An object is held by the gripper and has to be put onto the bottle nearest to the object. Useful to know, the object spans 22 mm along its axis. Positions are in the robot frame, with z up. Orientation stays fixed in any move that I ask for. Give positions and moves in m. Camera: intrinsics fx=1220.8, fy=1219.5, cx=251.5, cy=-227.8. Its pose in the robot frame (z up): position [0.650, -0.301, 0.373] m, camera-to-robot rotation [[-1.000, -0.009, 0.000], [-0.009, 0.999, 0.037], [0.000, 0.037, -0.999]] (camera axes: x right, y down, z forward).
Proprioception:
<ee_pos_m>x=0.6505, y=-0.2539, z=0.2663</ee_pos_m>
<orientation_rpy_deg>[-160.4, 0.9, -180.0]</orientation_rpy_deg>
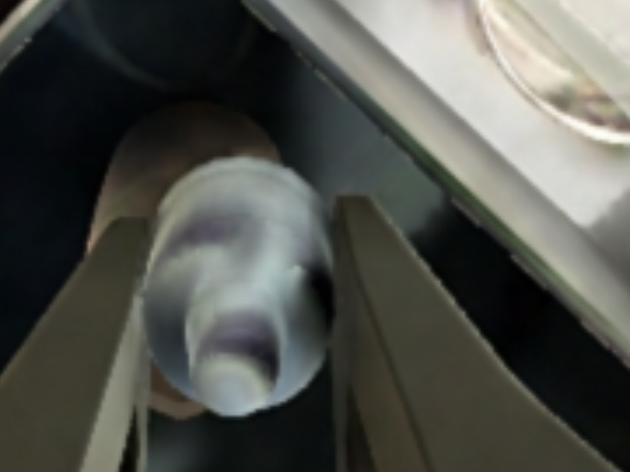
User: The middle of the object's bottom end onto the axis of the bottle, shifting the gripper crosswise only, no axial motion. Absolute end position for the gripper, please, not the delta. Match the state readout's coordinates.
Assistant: x=0.6561, y=-0.2443, z=0.2663
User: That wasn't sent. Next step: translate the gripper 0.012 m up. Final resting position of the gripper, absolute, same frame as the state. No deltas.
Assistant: x=0.6505, y=-0.2539, z=0.2783
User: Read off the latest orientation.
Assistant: [-160.4, 0.9, -180.0]
